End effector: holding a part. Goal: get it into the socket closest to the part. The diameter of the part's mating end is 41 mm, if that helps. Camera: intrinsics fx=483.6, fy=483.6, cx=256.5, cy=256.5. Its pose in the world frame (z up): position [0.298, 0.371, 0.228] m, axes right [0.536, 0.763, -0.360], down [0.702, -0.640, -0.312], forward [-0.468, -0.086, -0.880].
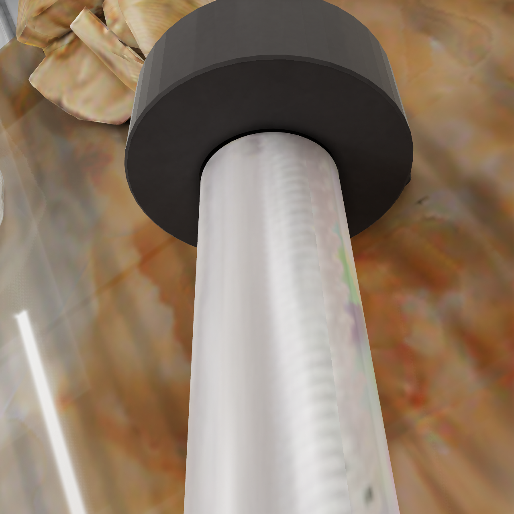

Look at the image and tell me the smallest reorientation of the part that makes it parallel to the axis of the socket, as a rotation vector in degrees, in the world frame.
[1, 1, -1]

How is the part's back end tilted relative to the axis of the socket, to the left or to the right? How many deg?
0°

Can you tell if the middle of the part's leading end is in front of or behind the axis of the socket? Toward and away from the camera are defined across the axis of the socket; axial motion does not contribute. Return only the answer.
In front

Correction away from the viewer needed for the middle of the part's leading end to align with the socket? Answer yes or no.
Yes

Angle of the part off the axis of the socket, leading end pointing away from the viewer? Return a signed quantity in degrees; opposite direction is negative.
+1

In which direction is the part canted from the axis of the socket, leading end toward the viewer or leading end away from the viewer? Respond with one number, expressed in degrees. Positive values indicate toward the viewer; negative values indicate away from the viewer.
-1

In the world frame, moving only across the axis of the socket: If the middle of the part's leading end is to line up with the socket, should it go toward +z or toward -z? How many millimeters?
1.7 mm -z

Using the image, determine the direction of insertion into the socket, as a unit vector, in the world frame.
[-0.86, 0.46, -0.22]
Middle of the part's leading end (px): (269, 183)
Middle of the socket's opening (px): (268, 182)
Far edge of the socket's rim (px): (271, 225)
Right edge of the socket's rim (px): (338, 178)
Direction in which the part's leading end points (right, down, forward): [-0.03, -0.82, 0.57]
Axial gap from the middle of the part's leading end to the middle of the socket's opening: 2.0 mm
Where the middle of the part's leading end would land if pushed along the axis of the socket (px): (269, 178)
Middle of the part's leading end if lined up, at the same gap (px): (269, 187)
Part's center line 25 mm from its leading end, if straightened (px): (273, 252)
